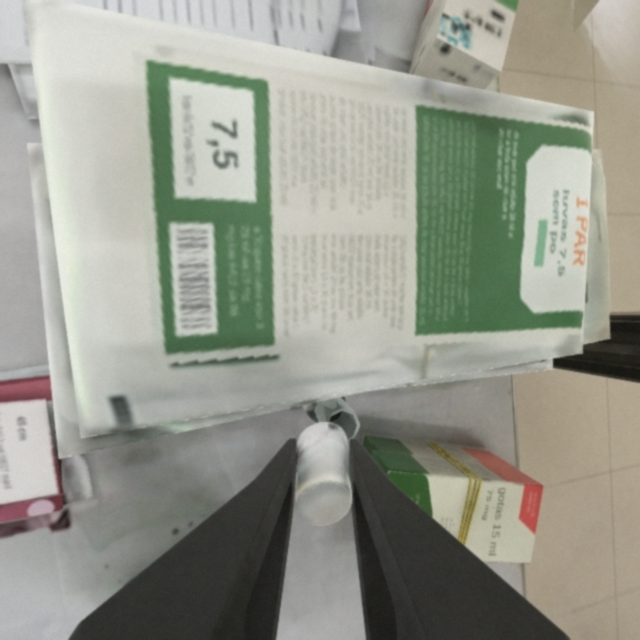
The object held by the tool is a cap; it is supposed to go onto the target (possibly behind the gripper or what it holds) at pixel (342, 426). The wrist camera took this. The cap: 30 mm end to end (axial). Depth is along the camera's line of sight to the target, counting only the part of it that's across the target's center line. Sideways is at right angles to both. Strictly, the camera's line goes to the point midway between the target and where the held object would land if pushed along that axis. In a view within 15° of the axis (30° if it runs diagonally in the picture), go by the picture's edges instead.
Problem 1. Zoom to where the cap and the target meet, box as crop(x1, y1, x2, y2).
crop(240, 380, 390, 530)
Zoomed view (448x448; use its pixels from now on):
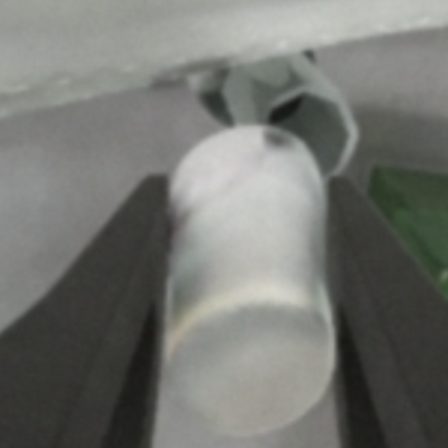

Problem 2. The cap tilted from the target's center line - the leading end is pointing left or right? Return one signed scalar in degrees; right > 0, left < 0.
14

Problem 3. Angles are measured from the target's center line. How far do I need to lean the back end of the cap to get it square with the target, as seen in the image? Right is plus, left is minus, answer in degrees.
14°

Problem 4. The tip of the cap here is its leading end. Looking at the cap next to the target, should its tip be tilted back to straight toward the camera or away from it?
Its tip should be tilted back away from the camera.

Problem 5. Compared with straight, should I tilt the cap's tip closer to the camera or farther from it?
Farther from the camera.

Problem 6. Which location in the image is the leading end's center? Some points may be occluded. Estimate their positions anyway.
(244, 188)

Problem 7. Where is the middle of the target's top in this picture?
(305, 139)

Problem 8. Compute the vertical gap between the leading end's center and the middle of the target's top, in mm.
6.5 mm

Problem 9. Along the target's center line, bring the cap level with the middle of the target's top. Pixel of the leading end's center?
(236, 168)

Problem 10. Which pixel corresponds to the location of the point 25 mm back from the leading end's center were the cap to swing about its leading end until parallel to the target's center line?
(288, 294)

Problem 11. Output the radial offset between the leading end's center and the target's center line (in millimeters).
11.4 mm

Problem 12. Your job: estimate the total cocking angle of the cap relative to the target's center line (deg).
15 deg
